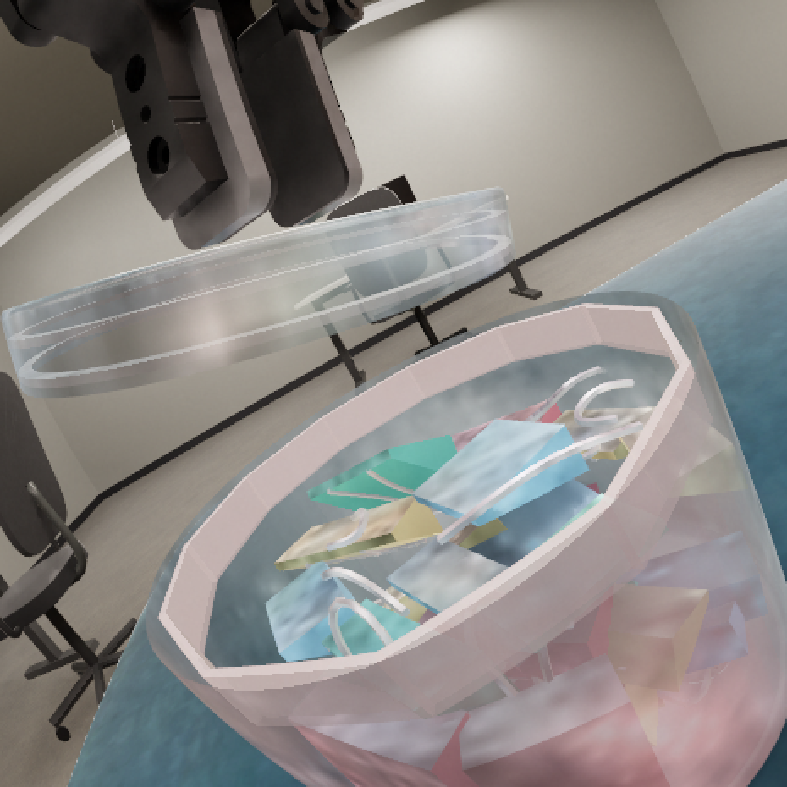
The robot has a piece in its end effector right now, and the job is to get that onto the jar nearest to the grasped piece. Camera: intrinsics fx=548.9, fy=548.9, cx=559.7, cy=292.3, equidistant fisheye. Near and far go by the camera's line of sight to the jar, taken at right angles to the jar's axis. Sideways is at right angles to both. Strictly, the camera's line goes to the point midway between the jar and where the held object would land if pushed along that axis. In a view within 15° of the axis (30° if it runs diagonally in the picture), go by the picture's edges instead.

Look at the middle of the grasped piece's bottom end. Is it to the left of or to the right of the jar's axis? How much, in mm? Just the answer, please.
7.9 mm left

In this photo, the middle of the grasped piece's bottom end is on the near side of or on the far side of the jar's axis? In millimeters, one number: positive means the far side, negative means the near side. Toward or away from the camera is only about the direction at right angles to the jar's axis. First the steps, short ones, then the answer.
Lower end at [263, 302], jar at [396, 444]
Gap along the axis ≈ 29.4 mm
Pushed straight on, it lands at [336, 429]
Its miss has a component of 44.3 px to the far side
Scale that way ≈ 1.53 px/mm
Offset = 44.3 / 1.53 = 29.0 mm
Answer: 29.0

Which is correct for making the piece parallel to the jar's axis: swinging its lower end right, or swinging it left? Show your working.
Lower end at [263, 302]
10 mm back along its center line: [252, 252]
If it were straight, that would be at [241, 256]
The difference has a component of 12.1 px right
At about 4.97 px/mm, that's 12.1 / 4.97 = 2.4 mm
Its back end leans asin(2.4 / 10) = 14° that way, so its lower end points left
Answer: right
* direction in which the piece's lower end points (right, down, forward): [0.16, 0.97, 0.21]
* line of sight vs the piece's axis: 84 deg
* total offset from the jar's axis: 30.0 mm
